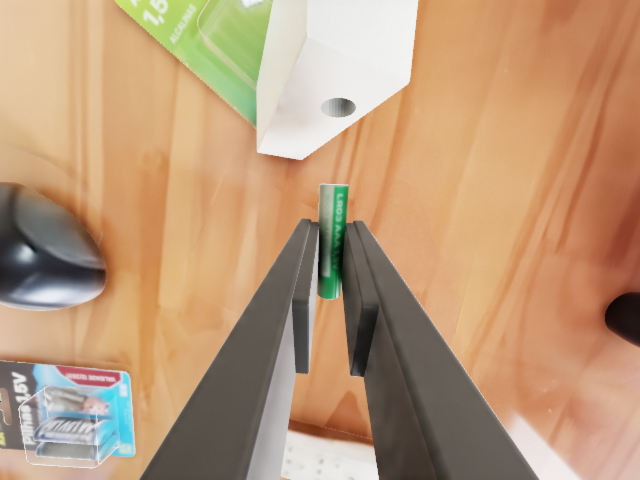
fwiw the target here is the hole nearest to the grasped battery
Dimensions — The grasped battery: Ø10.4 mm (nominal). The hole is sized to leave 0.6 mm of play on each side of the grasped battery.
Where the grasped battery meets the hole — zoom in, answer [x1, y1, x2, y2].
[150, 0, 440, 290]
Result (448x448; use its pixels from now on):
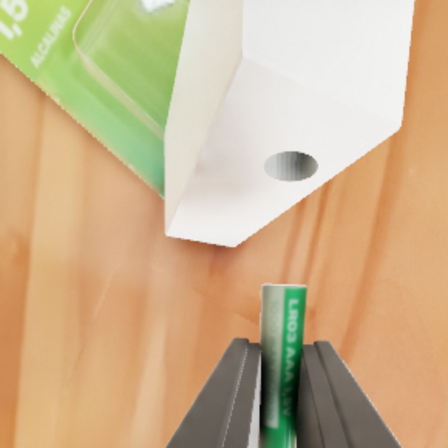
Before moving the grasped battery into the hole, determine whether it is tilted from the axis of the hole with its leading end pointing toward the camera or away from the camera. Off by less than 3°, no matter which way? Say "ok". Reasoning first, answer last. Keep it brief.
Leading end at [284, 284]
30 mm back along its center line: [278, 407]
If it were straight, that would be at [277, 414]
The difference has a component of 5.6 px away from the camera
At about 1.13 px/mm, that's 5.6 / 1.13 = 5.0 mm
Its tail end leans asin(5.0 / 30) = 10° that way, so its leading end points toward the camera
=> Toward
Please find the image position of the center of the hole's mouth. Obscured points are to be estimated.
[290, 167]
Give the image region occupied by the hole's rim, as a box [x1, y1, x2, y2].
[263, 151, 318, 181]
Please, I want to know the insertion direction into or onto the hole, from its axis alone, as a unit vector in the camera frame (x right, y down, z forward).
[0.04, -0.99, -0.14]
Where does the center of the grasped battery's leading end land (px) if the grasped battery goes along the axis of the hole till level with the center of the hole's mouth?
[290, 166]
